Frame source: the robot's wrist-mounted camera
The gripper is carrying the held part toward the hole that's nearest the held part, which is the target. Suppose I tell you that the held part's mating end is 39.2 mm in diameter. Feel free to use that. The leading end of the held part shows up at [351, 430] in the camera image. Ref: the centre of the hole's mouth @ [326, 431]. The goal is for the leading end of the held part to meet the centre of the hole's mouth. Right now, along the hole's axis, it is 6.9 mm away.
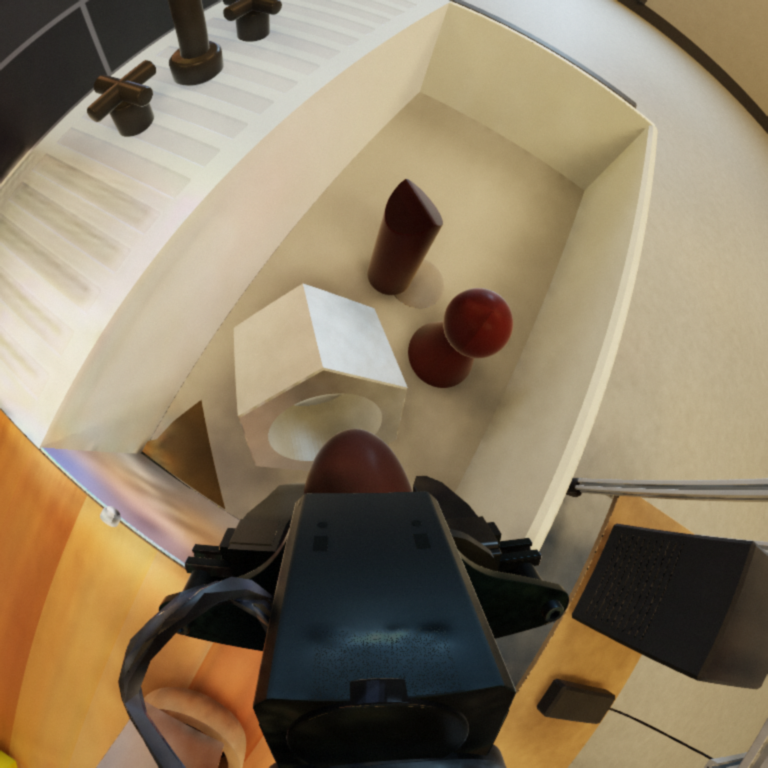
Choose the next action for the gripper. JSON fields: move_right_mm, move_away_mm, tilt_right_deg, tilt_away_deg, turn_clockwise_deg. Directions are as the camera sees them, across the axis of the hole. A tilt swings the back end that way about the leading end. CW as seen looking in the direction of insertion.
{"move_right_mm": -9.4, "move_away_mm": 7.0, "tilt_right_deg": 11, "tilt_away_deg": -16, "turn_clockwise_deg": 0}

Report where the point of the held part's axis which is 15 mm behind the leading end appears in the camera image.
[355, 471]

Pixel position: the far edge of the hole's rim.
[334, 457]

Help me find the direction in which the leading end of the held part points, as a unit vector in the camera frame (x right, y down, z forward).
[-0.10, -0.92, 0.37]

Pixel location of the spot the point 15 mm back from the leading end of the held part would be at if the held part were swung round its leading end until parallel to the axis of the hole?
[362, 465]

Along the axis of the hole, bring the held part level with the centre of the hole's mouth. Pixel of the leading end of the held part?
[347, 414]
